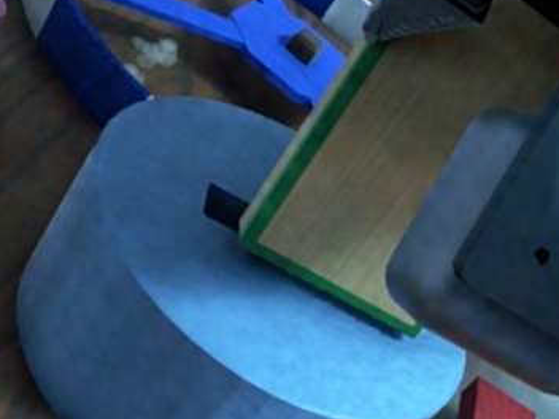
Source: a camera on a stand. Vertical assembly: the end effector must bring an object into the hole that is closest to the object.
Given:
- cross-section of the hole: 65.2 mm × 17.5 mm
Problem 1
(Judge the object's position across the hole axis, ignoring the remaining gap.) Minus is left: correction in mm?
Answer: -14.0 mm
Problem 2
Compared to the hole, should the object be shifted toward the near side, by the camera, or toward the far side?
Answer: Toward the far side, 9.1 mm.
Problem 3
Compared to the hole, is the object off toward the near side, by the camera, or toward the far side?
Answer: Toward the near side, 9.1 mm.
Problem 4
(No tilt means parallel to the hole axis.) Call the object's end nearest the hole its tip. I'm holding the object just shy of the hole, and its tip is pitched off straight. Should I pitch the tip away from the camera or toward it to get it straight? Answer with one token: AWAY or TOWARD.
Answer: AWAY
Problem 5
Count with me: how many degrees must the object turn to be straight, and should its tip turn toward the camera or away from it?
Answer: 10 degrees, away from the camera.
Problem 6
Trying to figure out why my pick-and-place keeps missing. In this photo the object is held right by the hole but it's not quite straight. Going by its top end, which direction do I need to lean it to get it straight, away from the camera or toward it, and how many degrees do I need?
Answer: Toward the camera, 10°
